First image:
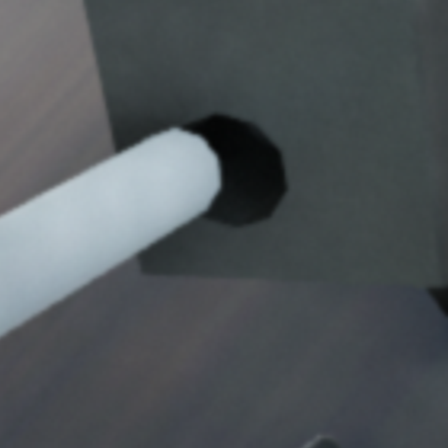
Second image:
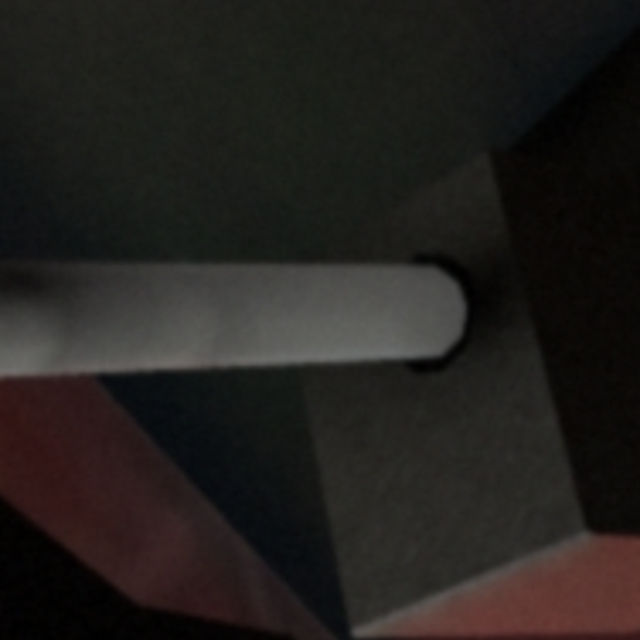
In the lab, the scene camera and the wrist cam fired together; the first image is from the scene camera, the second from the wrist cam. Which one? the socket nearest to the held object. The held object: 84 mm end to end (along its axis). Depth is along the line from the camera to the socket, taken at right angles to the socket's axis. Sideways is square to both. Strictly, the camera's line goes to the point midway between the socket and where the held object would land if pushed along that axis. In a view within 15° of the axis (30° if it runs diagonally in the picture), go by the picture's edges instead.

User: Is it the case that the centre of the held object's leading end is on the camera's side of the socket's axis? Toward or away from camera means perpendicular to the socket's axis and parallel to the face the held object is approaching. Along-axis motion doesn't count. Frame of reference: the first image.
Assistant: No

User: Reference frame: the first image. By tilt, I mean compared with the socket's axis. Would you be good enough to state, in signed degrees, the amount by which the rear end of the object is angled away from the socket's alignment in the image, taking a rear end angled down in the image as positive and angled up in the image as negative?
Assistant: -8°
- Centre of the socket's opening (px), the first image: (226, 171)
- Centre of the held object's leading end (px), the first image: (184, 169)
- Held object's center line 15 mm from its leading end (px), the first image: (68, 236)
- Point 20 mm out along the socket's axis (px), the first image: (93, 302)
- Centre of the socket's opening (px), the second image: (429, 311)
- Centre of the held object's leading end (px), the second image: (434, 311)
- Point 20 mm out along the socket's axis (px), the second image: (217, 283)
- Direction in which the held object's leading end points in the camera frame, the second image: [0.67, 0.10, 0.74]
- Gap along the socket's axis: 2.0 mm
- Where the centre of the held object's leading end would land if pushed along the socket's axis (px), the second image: (454, 314)
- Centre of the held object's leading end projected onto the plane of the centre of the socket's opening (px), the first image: (197, 158)
